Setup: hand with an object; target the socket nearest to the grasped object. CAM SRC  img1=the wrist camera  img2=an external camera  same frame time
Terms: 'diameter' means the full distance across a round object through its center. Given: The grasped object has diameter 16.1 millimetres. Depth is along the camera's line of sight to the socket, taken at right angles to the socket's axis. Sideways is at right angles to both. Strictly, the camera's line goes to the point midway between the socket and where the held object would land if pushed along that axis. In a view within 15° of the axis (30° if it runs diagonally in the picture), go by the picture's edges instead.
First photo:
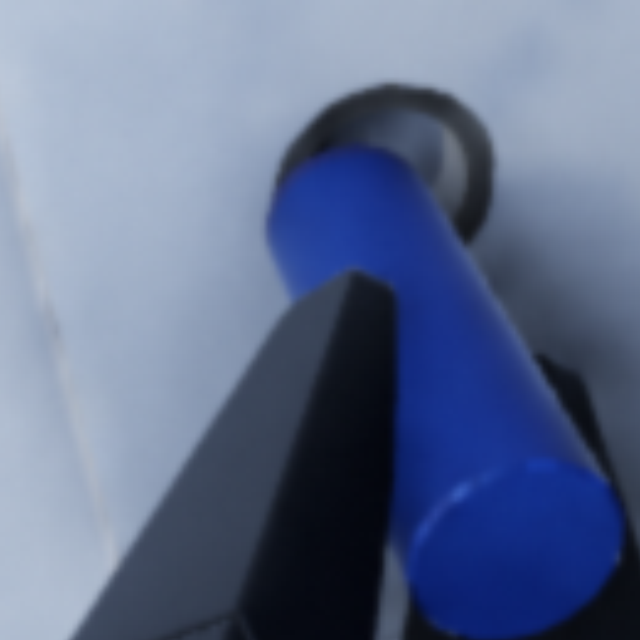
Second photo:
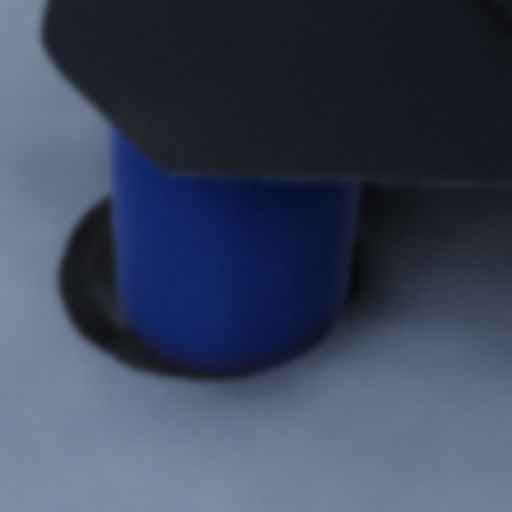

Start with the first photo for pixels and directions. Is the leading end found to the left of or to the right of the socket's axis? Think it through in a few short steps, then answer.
Leading end at [347, 219], socket at [384, 192]
Gap along the axis ≈ 1.4 mm
Pushed straight in, it lands at [343, 212]
Its miss has a component of 45.2 px to the left
Scale that way ≈ 10.55 px/mm
Offset = 45.2 / 10.55 = 4.3 mm
Answer: Left

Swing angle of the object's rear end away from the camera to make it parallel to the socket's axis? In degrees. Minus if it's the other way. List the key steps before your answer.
Leading end at [347, 219]
30 mm back along its center line: [438, 399]
If it were straight, that would be at [446, 387]
The difference has a component of 6.7 px further from the camera
At about 10.11 px/mm, that's 6.7 / 10.11 = 0.7 mm
Its rear end leans asin(0.7 / 30) = 1° that way, so its leading end points nearer to the camera
Answer: -1

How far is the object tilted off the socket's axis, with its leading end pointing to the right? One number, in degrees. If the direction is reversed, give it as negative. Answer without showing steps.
2

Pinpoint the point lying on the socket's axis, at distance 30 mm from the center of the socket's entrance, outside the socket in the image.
[489, 354]

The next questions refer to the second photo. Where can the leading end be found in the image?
[231, 291]

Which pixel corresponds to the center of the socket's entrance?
[208, 266]

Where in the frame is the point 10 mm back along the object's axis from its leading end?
[234, 186]

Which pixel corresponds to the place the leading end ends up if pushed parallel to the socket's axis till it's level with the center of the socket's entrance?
[231, 304]
